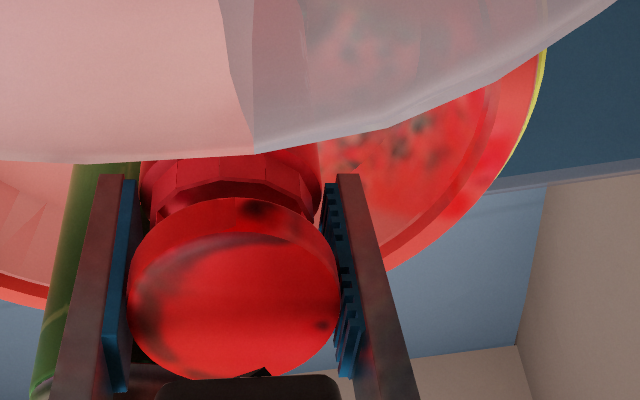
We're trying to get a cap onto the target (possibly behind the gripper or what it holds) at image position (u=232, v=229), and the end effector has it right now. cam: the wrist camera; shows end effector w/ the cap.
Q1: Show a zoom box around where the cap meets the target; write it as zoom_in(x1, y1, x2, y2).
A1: zoom_in(90, 90, 370, 370)
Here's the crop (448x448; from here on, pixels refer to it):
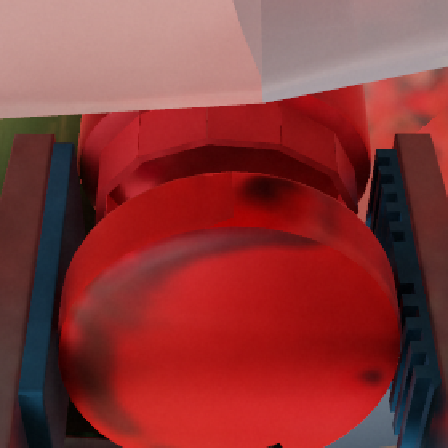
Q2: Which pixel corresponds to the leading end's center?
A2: (231, 302)
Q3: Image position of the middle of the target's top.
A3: (227, 223)
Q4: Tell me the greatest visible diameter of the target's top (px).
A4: 261 px
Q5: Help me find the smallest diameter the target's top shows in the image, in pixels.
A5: 154 px
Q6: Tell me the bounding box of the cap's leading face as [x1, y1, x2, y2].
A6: [63, 169, 393, 414]
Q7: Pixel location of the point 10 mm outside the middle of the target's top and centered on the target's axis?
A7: (227, 276)
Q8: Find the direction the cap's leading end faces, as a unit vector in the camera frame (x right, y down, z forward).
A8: [-0.12, -0.58, 0.81]
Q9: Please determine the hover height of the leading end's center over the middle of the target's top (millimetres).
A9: 17 mm
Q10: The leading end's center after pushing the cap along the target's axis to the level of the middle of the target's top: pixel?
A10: (231, 209)
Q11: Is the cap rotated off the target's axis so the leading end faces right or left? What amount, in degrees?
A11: Left, 1°
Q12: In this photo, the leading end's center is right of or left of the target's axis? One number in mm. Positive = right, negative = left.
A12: 1
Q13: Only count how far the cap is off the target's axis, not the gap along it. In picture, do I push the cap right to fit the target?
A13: No
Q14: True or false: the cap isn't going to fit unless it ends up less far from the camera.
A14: False
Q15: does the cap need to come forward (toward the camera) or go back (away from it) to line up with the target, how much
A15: back, 4 mm
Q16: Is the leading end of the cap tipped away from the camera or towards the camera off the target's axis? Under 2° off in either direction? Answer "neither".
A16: Away
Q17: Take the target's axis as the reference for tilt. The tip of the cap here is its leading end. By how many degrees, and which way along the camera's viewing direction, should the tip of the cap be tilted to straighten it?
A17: 16° toward the camera
